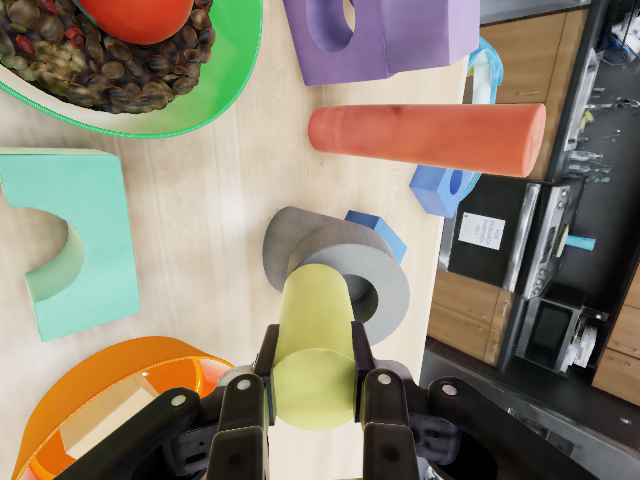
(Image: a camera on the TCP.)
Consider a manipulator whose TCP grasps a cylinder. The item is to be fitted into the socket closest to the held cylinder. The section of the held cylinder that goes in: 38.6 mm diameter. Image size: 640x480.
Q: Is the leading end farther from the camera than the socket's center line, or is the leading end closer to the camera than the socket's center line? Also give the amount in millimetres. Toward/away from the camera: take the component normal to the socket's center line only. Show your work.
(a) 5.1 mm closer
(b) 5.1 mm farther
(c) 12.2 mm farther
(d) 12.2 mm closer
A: Leading end at (315, 293), socket at (346, 302)
Gap along the axis ≈ 5.5 mm
Pushed straight in, it lands at (315, 288)
Its miss has a component of 16.9 px closer to the camera
Scale that way ≈ 1.39 px/mm
Offset = 16.9 / 1.39 = 12.2 mm
Final answer: d
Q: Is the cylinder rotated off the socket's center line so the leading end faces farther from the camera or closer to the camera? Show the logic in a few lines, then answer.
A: If it were straight, the cylinder would be seen about 32° from end-on
It's seen about 29° from end-on
Its rear end leans 32 - 29 = 3° closer to the camera, so its leading end points farther from the camera
Final answer: farther
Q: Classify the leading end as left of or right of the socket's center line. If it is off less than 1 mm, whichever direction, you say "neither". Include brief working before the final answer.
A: Leading end at (315, 293), socket at (346, 302)
Gap along the axis ≈ 5.5 mm
Pushed straight in, it lands at (315, 288)
Its miss has a component of 29.6 px left
Scale that way ≈ 1.62 px/mm
Offset = 29.6 / 1.62 = 18.3 mm
Final answer: left
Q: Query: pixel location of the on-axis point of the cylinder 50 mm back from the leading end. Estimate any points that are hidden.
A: (315, 348)
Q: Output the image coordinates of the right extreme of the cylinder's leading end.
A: (348, 290)
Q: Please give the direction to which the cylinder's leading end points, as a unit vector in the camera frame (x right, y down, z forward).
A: [-0.01, -0.34, 0.94]
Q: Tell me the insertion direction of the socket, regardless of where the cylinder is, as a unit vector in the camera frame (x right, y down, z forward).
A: [-0.02, -0.38, 0.92]
